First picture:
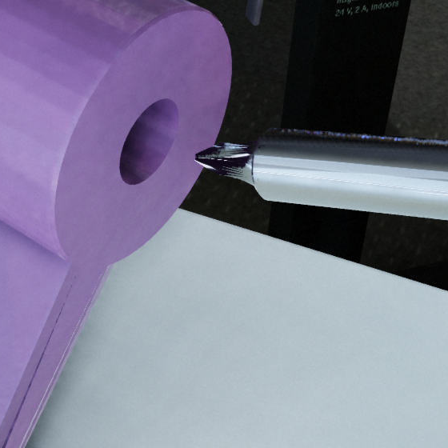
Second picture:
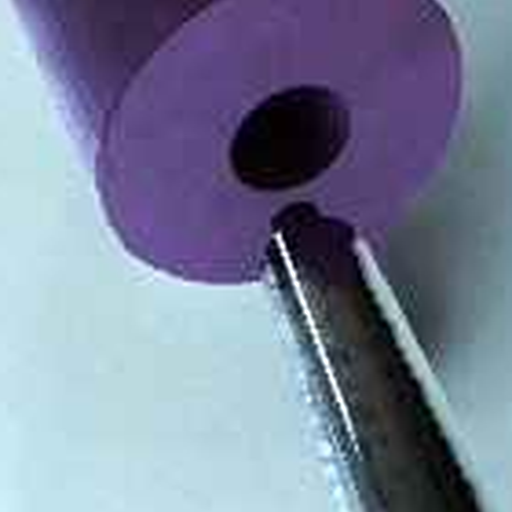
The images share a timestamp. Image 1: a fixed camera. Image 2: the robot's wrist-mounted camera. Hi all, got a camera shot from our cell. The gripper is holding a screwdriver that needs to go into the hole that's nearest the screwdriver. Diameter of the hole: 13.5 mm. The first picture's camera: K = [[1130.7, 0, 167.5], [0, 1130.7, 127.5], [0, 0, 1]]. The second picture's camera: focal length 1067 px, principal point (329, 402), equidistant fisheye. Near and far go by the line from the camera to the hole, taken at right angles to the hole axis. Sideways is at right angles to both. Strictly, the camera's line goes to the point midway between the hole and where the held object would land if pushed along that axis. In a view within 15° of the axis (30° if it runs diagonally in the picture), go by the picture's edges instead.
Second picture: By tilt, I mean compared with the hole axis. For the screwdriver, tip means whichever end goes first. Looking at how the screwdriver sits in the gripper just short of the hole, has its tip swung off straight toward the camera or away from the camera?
Its tip has swung 20.8° away from the camera.

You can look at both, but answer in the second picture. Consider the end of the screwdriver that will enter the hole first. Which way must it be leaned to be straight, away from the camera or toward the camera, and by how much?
Toward the camera, 20.8°

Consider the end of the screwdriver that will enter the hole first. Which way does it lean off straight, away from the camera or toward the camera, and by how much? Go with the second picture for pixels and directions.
Away from the camera, 20.8°

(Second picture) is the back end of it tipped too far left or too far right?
left

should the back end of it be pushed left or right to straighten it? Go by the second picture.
right

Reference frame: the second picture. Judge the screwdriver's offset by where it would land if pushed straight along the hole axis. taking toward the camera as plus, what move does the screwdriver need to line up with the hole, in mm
-2.2 mm

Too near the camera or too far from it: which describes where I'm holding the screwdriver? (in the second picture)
Too near the camera.

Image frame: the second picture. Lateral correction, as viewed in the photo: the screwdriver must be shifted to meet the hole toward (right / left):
Right
